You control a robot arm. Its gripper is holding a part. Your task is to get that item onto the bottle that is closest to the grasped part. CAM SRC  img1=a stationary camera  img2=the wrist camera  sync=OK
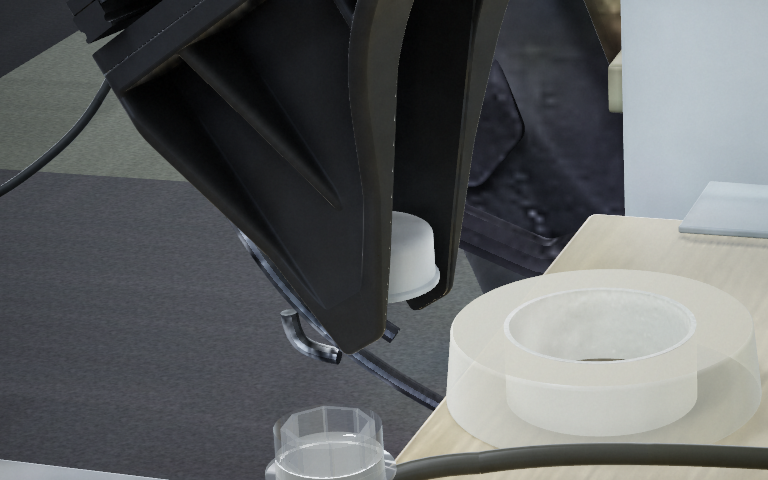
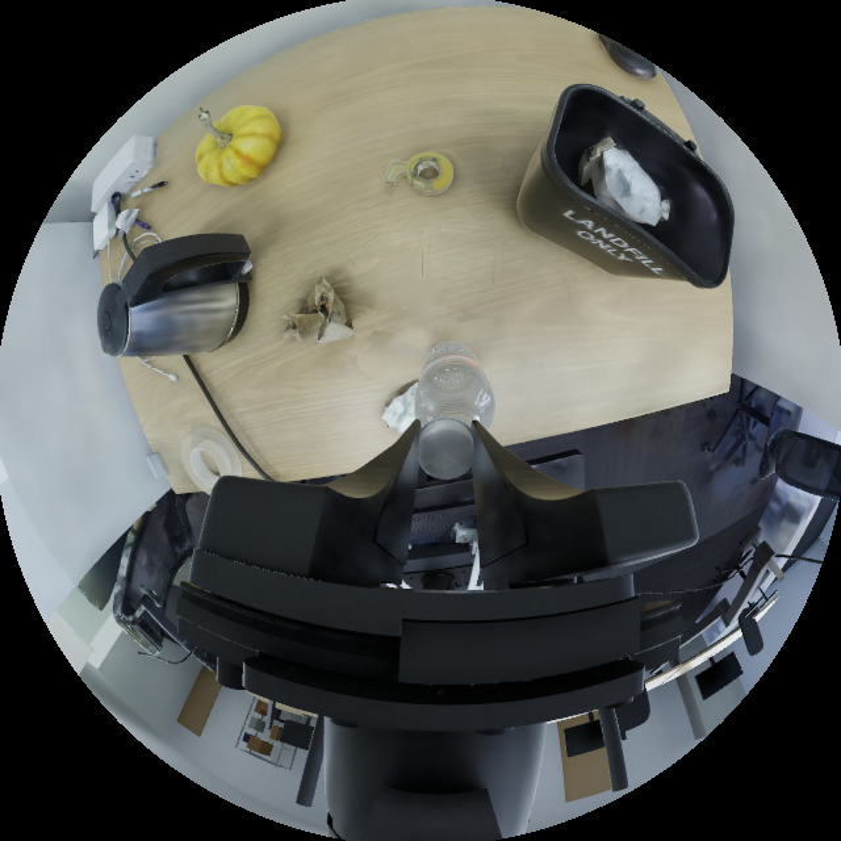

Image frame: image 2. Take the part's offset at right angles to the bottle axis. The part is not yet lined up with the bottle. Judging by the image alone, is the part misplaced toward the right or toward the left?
Toward the left
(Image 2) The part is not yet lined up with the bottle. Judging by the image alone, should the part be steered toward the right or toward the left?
Toward the right
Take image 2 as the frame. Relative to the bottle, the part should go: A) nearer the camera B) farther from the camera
B
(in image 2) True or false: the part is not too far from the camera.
True
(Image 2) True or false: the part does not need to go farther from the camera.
False
